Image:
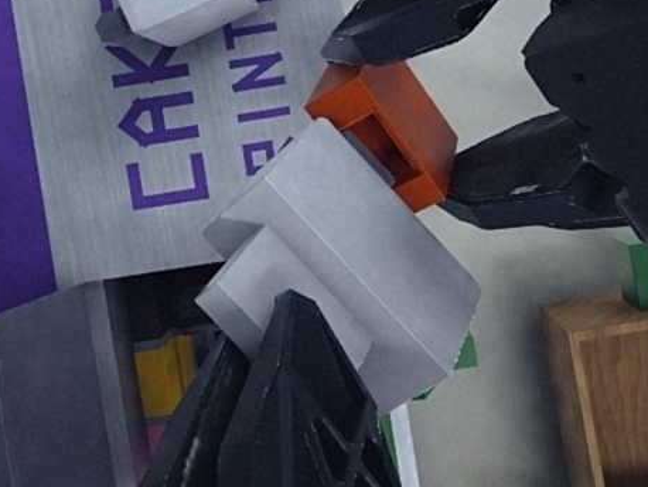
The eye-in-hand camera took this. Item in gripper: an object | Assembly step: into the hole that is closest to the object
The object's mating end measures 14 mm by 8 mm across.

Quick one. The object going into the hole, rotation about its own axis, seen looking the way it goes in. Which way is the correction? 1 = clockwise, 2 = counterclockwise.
1
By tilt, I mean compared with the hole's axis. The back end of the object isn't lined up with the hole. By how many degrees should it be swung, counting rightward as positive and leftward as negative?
+8°
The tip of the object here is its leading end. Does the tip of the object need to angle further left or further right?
Further left
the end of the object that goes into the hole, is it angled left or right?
right
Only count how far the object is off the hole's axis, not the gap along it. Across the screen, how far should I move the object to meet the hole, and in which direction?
1.8 mm to the right
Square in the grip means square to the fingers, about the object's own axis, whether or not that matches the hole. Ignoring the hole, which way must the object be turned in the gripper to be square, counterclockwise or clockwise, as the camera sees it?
It must be turned clockwise in the gripper.
